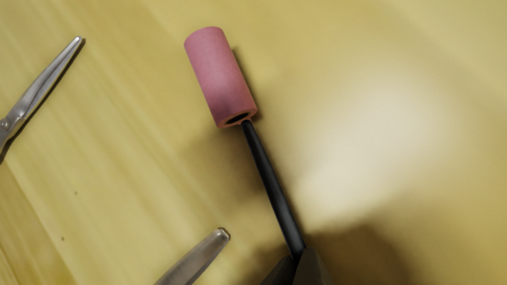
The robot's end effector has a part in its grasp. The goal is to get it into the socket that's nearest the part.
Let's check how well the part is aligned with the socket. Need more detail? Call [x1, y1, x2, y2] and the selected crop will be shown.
[190, 100, 310, 220]
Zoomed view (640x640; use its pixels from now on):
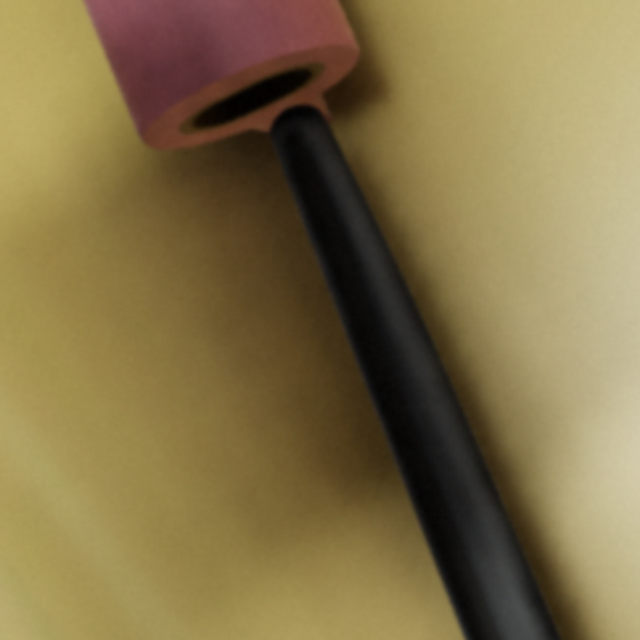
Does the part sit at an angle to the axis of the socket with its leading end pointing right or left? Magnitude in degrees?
1° right
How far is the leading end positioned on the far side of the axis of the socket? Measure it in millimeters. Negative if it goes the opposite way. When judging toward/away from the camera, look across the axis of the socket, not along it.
0.5
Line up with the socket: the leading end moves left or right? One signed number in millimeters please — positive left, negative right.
2.4
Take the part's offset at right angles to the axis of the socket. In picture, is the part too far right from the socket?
Yes
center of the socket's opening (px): (252, 99)
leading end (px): (289, 108)
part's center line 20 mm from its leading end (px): (389, 350)
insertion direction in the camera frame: [-0.39, -0.91, 0.15]
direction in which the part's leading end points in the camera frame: [-0.37, -0.91, 0.16]
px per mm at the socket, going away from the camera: 3.2
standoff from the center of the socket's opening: 1.7 mm
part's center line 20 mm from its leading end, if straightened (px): (393, 349)
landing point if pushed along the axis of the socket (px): (281, 88)
